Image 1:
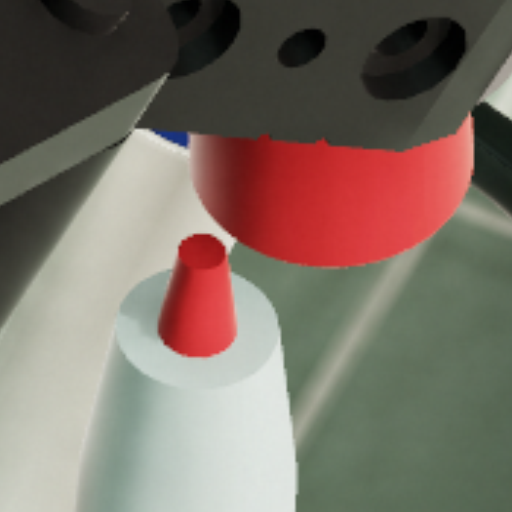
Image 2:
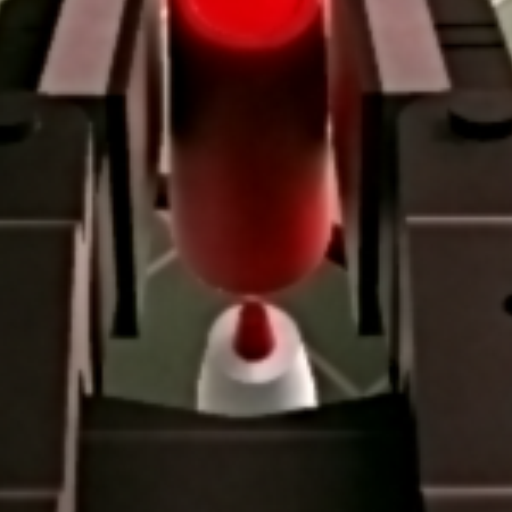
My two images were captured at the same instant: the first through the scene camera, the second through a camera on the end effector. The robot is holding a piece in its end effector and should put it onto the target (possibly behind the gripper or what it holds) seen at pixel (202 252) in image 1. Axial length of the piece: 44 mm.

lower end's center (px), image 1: (330, 159)
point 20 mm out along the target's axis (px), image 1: (217, 26)
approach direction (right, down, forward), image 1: [-0.03, 0.66, 0.75]
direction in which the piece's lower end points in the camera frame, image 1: [0.04, 0.64, 0.77]
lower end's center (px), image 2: (250, 223)
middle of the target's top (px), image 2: (253, 313)
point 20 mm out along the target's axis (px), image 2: (250, 216)
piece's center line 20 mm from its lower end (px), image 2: (248, 130)
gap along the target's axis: 5 mm
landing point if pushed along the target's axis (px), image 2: (251, 247)
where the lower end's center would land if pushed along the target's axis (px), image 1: (326, 215)
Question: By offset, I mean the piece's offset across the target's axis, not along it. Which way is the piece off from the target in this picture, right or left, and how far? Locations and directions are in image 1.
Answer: Right, 7 mm
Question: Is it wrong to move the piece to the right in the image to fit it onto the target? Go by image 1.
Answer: Yes
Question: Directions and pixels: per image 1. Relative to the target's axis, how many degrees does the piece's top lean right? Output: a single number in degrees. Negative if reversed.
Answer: -3
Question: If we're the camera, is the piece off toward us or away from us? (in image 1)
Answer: away from us
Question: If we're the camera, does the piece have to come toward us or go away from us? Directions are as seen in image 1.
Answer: toward us
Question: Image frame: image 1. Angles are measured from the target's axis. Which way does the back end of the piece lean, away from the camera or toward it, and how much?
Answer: Toward the camera, 2 degrees.
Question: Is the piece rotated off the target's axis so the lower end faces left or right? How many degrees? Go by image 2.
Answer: 0°
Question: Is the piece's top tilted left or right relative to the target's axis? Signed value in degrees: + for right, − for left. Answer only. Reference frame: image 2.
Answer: 0
